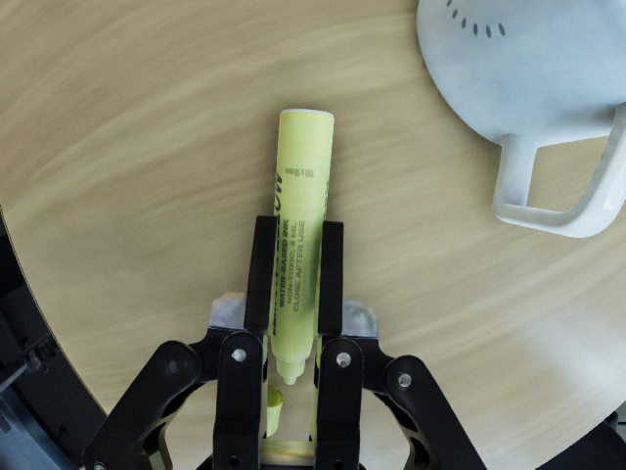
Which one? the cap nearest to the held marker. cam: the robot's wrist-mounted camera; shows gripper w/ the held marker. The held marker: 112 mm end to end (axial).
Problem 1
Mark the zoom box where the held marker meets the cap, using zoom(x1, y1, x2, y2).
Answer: zoom(210, 330, 320, 440)
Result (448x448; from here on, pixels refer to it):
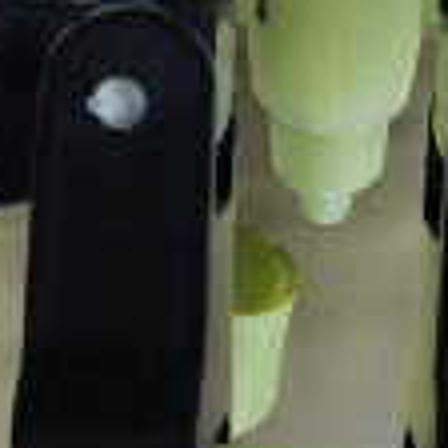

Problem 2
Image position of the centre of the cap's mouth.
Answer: [231, 266]

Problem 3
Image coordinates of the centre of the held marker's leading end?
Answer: [323, 221]

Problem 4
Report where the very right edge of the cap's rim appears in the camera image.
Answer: [285, 282]

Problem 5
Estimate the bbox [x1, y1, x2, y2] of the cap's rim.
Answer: [176, 229, 286, 305]

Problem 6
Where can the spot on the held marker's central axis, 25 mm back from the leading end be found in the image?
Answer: [333, 39]

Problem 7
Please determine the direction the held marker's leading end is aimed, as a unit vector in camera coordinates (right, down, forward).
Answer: [-0.08, 0.97, 0.25]

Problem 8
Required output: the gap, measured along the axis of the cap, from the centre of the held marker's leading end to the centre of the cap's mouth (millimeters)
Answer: 11.2 mm

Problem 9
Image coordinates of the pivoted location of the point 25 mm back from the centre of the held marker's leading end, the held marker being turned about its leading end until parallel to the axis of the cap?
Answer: [380, 43]

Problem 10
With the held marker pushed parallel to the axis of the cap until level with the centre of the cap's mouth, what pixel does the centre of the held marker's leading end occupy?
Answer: [302, 289]

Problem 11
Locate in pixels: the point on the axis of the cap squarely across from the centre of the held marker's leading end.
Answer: [250, 197]

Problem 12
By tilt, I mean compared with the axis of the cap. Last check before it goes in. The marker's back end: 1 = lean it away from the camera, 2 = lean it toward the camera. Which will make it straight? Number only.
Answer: 1

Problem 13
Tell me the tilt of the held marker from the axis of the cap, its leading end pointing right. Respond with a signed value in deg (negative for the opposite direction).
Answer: 11
